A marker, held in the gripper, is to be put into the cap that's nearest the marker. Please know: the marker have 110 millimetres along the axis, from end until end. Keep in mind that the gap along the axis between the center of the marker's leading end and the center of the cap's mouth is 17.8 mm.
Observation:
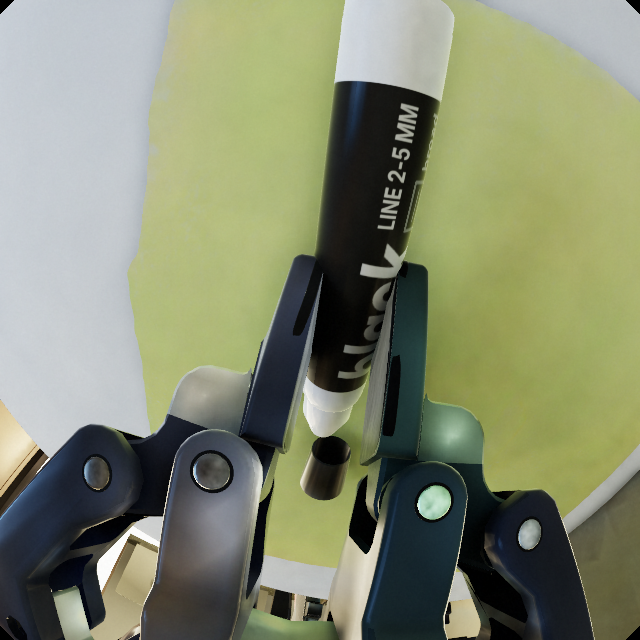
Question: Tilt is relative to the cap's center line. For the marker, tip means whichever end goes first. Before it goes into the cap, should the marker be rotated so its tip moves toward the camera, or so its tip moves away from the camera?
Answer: It should be rotated so its tip moves toward the camera.
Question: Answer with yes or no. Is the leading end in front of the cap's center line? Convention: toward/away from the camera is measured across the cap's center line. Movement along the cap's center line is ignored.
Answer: yes
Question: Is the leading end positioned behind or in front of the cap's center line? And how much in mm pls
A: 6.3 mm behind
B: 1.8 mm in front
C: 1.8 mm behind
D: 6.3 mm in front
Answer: D
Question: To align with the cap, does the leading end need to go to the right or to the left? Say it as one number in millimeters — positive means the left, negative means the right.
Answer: -5.0
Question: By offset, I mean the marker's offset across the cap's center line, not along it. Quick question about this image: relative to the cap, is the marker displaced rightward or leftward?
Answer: It's displaced leftward.
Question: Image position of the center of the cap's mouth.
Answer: (331, 450)
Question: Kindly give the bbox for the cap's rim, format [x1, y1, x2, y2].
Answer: [312, 436, 350, 465]
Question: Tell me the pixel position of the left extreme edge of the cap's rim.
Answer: (312, 445)
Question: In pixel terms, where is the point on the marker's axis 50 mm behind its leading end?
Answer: (350, 297)
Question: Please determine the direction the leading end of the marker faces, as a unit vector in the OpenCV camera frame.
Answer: [-0.12, 0.80, 0.59]
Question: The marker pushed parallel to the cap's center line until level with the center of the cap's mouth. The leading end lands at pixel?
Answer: (315, 459)
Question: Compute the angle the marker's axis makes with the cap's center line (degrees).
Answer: 10°
